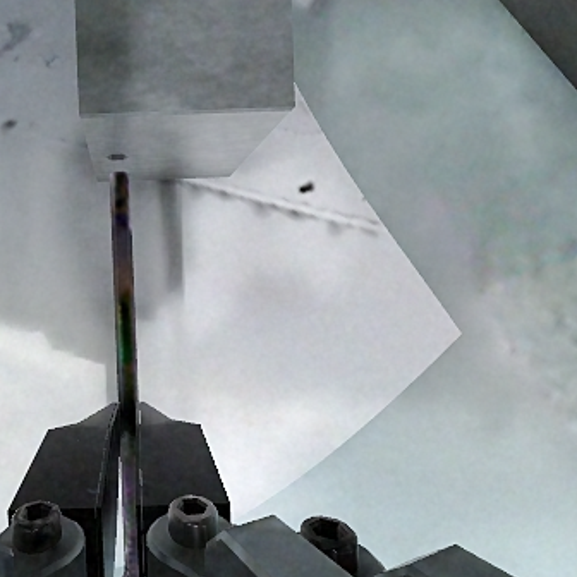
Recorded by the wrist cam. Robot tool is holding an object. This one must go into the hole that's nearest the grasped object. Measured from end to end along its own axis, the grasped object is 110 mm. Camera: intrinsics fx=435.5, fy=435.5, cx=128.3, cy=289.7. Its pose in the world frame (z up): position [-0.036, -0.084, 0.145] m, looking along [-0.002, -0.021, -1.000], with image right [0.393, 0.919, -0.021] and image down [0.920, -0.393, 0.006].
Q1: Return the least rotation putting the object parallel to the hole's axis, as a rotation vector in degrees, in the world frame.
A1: [1, 4, 0]

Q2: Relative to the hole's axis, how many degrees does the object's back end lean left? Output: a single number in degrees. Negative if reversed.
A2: 0

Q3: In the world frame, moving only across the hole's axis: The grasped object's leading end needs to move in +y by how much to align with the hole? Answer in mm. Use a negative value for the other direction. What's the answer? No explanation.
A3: -0.3

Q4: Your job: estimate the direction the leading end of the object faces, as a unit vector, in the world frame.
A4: [-0.93, 0.35, -0.07]

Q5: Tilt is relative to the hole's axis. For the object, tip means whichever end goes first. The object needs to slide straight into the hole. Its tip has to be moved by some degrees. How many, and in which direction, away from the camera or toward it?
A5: 4 degrees, toward the camera.
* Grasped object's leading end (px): (119, 174)
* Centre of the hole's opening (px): (117, 157)
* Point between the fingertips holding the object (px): (129, 410)
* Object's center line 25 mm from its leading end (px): (122, 266)
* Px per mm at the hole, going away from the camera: 1.1
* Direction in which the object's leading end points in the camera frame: [-0.04, -1.00, 0.07]

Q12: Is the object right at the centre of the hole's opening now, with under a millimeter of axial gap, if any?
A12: No
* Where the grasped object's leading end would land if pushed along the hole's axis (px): (118, 158)
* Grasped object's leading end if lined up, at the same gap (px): (117, 172)
